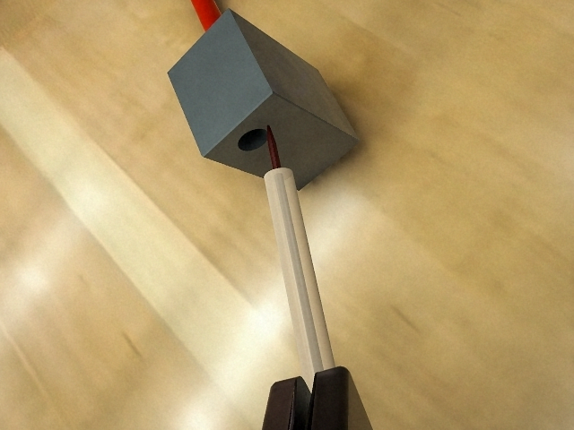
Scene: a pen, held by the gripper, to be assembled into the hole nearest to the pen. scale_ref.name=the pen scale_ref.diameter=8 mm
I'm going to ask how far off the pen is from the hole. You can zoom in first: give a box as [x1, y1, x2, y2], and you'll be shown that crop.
[180, 60, 340, 220]
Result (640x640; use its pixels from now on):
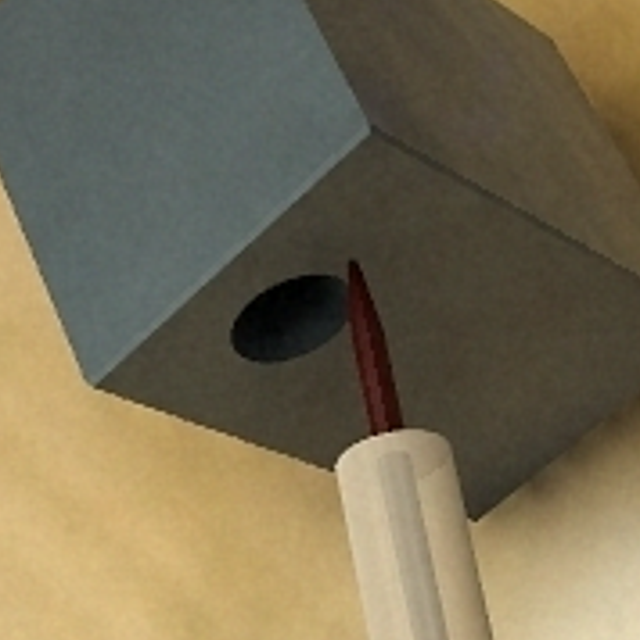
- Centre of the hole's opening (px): [293, 319]
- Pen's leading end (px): [352, 262]
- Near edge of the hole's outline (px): [274, 284]
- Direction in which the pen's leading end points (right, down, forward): [-0.19, -0.90, 0.39]
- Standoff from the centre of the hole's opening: 0.0013 m
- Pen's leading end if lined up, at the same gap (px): [299, 333]
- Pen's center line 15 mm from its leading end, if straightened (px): [434, 425]
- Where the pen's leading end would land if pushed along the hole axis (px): [345, 248]
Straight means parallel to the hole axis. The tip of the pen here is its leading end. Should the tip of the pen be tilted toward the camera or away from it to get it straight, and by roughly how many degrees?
Away from the camera, 2.6°
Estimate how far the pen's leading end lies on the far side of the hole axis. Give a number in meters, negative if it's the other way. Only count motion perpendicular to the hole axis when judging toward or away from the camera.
-0.0050
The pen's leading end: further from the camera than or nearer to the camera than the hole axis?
Nearer
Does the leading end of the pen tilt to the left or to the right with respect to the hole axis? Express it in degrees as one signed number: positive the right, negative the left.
12.7
